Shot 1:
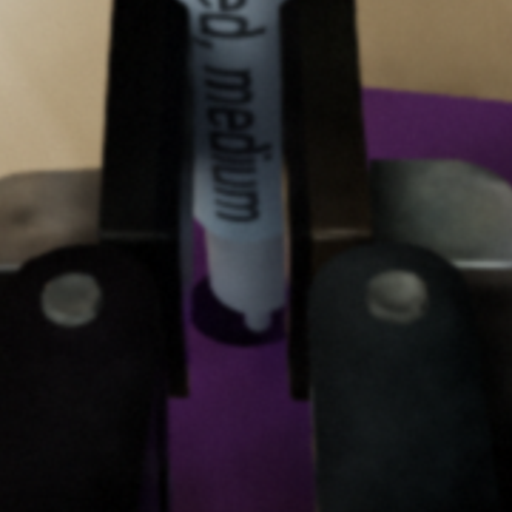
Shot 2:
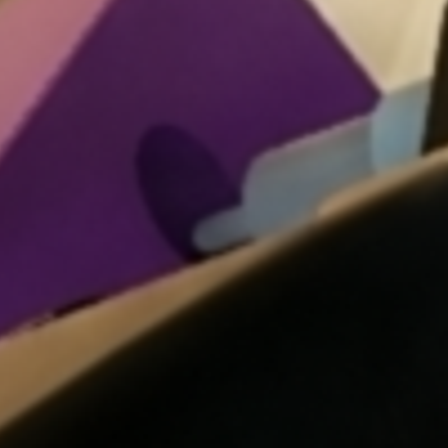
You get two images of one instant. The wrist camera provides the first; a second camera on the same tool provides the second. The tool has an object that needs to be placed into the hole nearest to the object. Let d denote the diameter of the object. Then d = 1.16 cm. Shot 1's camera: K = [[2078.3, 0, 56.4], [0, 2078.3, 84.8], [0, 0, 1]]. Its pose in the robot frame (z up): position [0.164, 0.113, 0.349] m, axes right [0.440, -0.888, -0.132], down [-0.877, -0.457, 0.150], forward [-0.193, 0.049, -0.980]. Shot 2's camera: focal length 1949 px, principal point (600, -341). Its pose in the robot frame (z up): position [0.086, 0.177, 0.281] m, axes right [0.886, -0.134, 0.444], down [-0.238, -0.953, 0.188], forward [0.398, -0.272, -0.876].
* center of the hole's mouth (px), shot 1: (251, 302)
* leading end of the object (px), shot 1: (258, 326)
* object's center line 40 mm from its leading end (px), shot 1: (242, 74)
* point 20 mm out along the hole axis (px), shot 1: (236, 152)
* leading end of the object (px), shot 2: (197, 239)
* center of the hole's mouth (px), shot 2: (193, 199)
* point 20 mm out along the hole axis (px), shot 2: (384, 79)
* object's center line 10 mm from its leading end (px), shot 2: (292, 206)
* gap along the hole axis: 0.2 mm
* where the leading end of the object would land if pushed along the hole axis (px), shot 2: (195, 240)
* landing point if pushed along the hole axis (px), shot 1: (258, 327)

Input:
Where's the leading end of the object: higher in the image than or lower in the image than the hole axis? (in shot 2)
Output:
lower

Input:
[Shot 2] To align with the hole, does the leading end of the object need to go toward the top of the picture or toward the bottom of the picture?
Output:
up

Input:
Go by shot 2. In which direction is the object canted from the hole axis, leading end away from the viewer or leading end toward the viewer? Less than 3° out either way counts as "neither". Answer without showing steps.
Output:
away

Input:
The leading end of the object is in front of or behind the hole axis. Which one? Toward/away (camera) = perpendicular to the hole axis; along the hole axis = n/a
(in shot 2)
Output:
in front

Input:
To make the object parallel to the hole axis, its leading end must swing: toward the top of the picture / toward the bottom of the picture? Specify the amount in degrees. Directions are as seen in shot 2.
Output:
down, 9.9°

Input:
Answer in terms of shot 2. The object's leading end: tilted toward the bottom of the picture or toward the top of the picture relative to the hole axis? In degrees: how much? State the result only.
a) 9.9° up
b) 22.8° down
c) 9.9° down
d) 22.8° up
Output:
a

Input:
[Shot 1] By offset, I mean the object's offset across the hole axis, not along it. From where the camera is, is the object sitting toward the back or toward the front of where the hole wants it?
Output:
front
